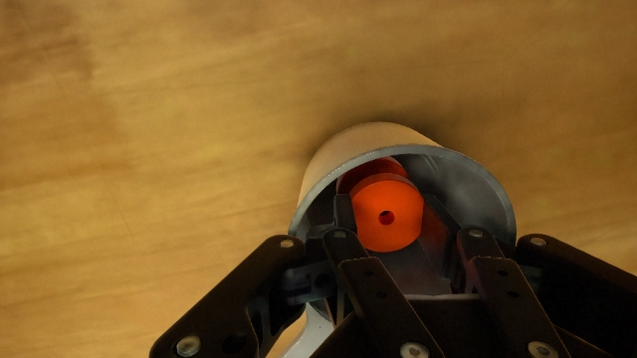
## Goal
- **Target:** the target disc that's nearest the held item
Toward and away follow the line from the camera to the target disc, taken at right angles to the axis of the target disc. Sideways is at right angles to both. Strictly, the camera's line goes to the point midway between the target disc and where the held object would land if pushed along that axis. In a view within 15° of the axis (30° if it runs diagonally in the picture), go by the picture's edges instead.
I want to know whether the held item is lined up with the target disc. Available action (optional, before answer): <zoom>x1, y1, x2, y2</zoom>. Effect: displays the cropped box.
<zoom>300, 110, 440, 250</zoom>
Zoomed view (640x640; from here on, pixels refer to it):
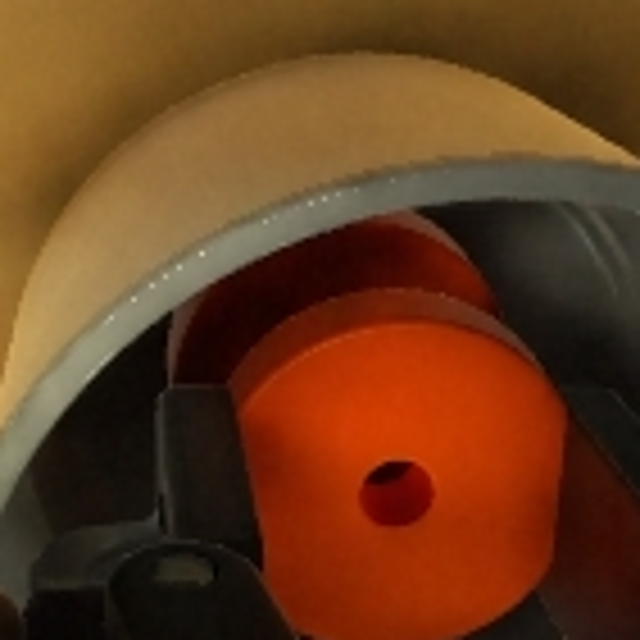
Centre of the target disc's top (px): [344, 387]
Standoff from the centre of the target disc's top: 5.5 mm
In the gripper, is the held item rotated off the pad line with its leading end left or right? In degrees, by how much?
Right, 1 deg
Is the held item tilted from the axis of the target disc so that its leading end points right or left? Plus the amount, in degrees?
Right, 1 deg
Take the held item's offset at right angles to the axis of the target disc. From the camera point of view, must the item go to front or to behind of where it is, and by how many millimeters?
To front, 5.7 mm
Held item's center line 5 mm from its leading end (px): [388, 472]
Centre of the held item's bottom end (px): [380, 451]
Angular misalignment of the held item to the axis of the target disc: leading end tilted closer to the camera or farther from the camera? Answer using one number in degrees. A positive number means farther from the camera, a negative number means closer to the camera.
3
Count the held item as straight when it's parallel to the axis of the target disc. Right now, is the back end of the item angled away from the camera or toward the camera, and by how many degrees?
Toward the camera, 3 degrees
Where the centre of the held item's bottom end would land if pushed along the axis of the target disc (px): [370, 427]
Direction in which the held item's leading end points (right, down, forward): [0.00, -0.35, 0.94]
